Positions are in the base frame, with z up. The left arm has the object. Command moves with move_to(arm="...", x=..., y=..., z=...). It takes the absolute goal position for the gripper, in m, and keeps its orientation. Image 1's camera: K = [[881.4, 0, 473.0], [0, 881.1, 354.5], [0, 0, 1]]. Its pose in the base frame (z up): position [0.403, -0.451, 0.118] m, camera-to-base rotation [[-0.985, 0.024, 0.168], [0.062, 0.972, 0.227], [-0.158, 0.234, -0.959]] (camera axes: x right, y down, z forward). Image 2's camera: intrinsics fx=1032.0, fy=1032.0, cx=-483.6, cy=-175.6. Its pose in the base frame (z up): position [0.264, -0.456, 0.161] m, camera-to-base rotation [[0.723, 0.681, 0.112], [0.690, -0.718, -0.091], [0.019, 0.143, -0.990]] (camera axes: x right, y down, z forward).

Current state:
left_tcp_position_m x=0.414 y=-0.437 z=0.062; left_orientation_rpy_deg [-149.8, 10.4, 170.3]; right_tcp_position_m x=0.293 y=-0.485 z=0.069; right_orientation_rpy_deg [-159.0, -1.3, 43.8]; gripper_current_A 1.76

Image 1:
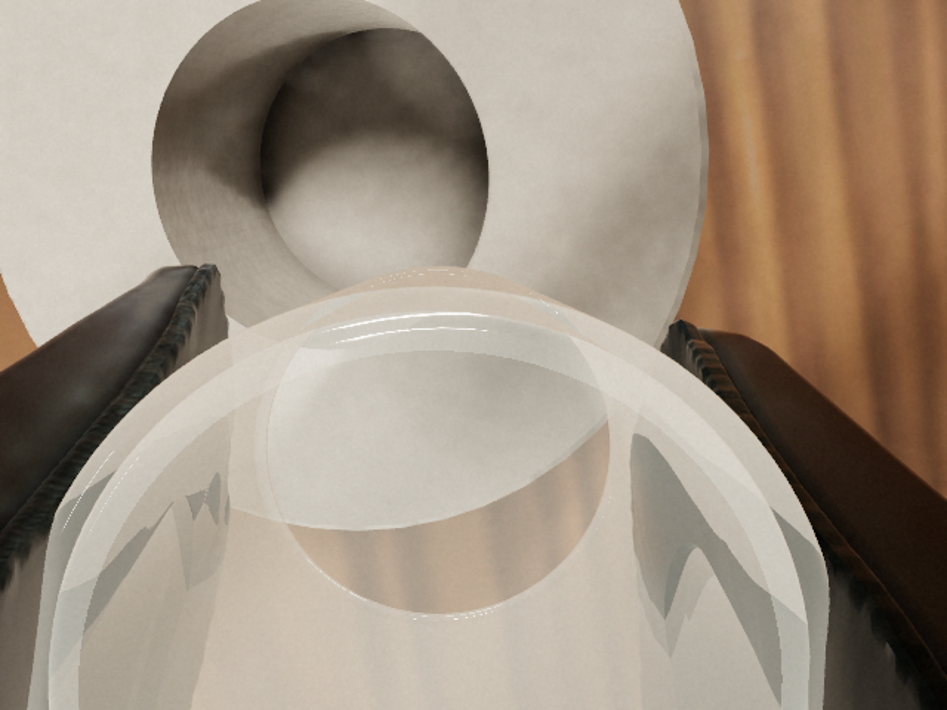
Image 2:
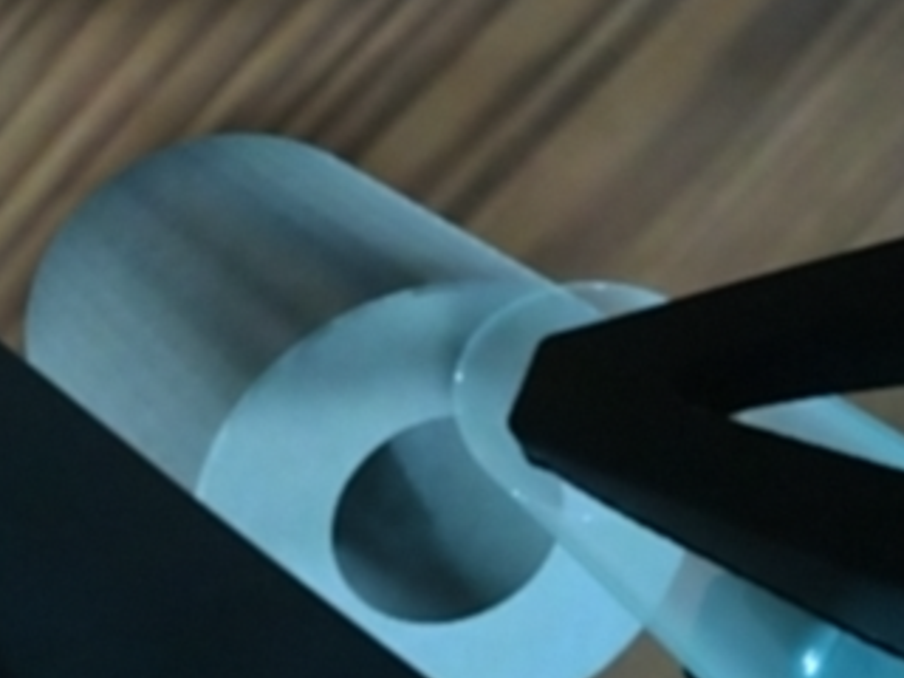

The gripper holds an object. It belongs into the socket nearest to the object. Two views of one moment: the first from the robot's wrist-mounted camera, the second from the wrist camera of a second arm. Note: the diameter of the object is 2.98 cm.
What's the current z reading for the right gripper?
0.069
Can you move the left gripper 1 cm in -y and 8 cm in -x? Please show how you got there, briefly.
Now at x=0.414 y=-0.437 z=0.062
Move by x=-0.080 y=-0.010 z=0.000
x: 0.414 - 0.080 = 0.334
y: -0.437 - 0.010 = -0.447
z: 0.062 + 0.000 = 0.062
So: move_to(arm="left", x=0.334, y=-0.447, z=0.062)
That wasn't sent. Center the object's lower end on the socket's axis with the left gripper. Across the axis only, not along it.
move_to(arm="left", x=0.425, y=-0.459, z=0.062)
